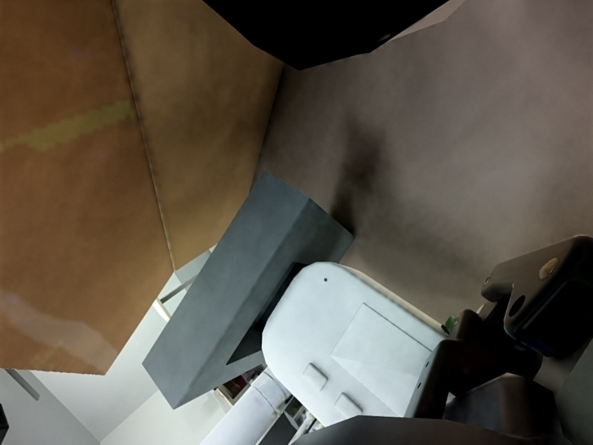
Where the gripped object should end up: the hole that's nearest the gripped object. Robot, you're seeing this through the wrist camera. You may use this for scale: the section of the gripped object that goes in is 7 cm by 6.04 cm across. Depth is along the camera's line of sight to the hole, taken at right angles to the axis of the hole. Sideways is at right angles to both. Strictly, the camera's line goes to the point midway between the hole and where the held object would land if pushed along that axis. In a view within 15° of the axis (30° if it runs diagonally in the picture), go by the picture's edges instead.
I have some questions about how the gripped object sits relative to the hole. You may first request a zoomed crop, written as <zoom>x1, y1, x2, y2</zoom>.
<zoom>200, 115, 530, 445</zoom>
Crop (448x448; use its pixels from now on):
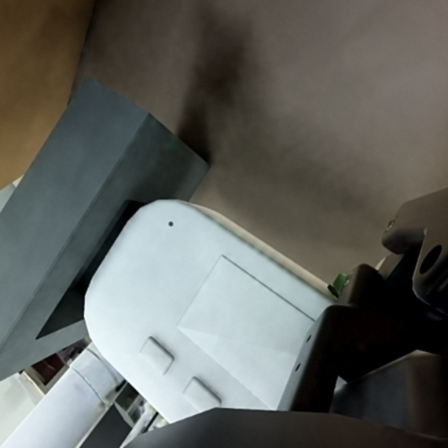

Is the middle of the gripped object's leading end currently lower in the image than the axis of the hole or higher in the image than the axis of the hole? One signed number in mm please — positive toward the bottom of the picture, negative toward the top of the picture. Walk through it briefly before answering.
Leading end at (135, 246), hole at (111, 264)
Gap along the axis ≈ 5.2 mm
Pushed straight in, it lands at (127, 240)
Its miss has a component of 28.9 px toward the top of the picture
Scale that way ≈ 2.07 px/mm
Offset = 28.9 / 2.07 = 14.0 mm
So: -14.0

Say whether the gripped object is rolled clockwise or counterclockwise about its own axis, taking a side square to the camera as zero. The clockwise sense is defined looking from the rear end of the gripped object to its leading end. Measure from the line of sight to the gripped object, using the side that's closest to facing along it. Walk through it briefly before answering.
Across its leading end, its midline runs from (112, 283) to (158, 209)
Square to the camera, that would run from (107, 283) to (161, 211)
So it's rolled about 15° counterclockwise
So: counterclockwise

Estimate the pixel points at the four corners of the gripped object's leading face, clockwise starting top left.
(135, 205), (175, 212), (134, 276), (81, 292)

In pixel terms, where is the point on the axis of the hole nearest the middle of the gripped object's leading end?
(119, 271)

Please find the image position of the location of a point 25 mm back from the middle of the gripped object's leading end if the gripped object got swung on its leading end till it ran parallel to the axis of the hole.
(175, 280)

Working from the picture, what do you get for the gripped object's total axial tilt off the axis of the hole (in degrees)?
1
